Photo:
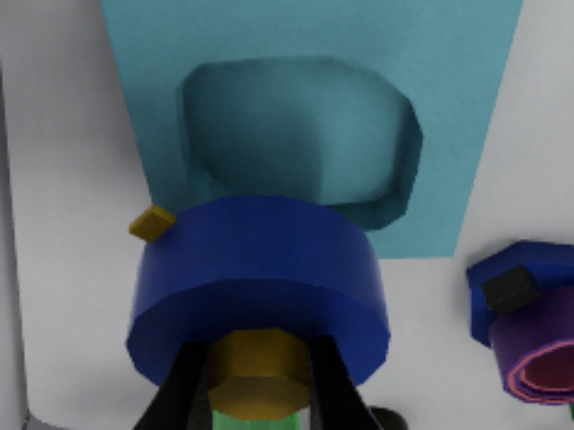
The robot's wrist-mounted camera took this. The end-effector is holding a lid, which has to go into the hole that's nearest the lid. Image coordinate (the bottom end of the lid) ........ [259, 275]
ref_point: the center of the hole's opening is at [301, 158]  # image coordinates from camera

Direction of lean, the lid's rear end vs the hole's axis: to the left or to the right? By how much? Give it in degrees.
1° right

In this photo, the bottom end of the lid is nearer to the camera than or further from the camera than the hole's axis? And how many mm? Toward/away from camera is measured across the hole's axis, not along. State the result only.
23.5 mm further

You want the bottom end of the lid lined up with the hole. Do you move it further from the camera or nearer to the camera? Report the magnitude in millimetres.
23.5 mm nearer

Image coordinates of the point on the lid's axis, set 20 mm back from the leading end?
[259, 333]

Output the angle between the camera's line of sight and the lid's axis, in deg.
54

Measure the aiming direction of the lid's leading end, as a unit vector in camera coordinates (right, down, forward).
[-0.02, -0.74, 0.67]

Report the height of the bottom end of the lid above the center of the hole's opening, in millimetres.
26.2

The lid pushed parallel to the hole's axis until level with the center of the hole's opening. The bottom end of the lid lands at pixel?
[260, 211]

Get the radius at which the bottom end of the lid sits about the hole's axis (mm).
26.9
